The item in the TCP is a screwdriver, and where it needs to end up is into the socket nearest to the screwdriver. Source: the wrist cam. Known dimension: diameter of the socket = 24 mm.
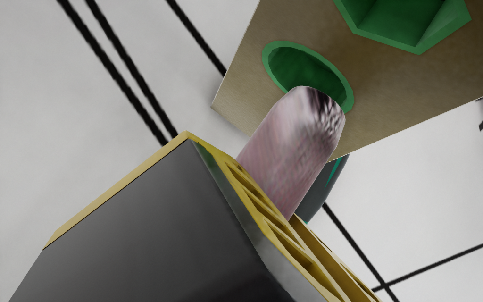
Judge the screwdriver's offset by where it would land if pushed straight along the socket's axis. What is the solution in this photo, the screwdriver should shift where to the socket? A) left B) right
A
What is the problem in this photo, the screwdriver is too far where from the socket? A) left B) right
B
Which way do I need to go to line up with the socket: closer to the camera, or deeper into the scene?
Deeper into the scene.
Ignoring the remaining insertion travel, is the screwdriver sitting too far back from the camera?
No.
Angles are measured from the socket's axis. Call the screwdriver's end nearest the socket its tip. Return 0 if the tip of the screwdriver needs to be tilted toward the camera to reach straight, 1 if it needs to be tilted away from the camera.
1
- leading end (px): [321, 101]
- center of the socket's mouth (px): [306, 80]
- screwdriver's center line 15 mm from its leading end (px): [290, 147]
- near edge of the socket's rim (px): [318, 59]
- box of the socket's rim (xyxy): [268, 46, 346, 110]
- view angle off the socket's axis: 62°
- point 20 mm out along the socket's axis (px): [264, 137]
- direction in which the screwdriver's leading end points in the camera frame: [0.56, -0.79, 0.25]
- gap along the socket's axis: 4 mm
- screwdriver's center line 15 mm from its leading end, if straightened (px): [290, 146]
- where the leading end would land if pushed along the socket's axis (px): [328, 91]
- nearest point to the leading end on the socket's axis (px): [298, 90]
